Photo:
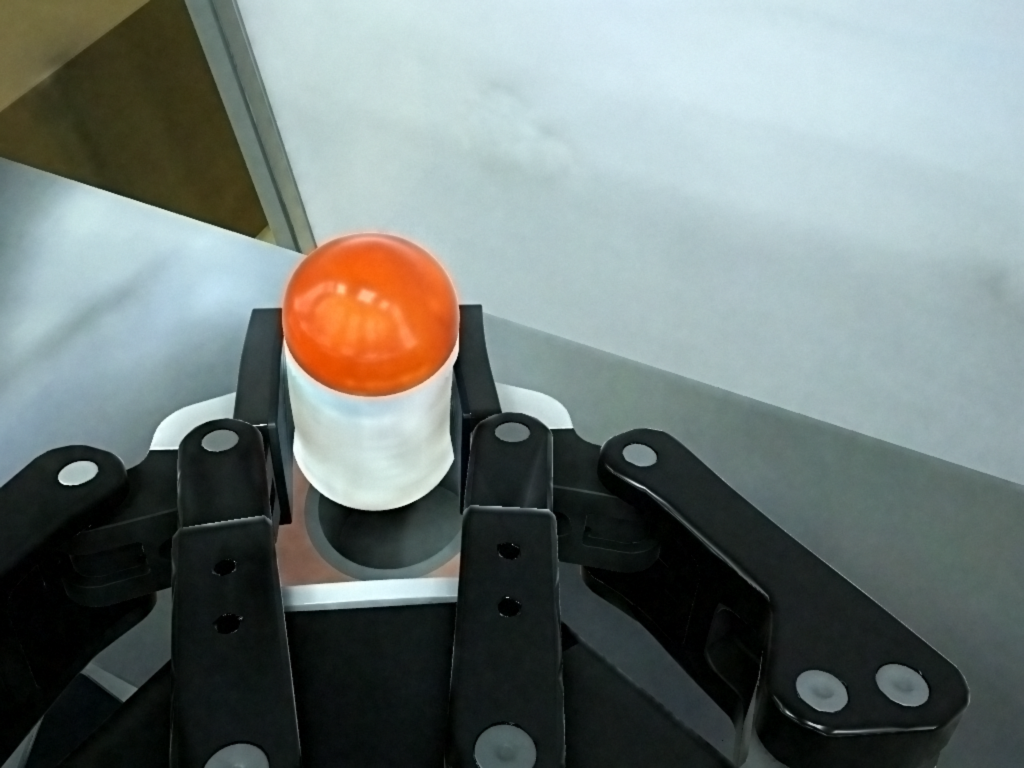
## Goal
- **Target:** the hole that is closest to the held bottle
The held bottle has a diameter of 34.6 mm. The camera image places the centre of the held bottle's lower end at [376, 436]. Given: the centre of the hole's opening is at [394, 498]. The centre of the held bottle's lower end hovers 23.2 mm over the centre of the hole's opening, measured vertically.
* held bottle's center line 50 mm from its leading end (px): [371, 306]
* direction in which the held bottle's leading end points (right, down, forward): [-0.11, 0.48, 0.87]
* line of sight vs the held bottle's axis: 25°
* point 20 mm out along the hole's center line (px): [379, 452]
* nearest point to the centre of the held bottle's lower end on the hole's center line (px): [377, 443]
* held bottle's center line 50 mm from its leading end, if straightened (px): [325, 270]
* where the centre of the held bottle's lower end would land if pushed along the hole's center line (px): [393, 491]
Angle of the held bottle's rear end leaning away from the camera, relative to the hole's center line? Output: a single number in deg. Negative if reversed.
-11
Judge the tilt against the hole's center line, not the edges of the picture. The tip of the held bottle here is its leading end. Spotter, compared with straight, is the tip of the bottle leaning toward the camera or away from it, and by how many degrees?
Away from the camera, 11°
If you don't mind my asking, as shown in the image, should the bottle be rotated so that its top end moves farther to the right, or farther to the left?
Its top end should move 6° farther to the left.
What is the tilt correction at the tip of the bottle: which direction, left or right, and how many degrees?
Right, 6°
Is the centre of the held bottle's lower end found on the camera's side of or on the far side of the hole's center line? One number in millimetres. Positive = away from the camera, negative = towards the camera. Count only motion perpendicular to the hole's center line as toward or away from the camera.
1.9
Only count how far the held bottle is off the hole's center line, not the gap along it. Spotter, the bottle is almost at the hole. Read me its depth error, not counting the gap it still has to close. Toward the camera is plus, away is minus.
-1.9 mm
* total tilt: 13°
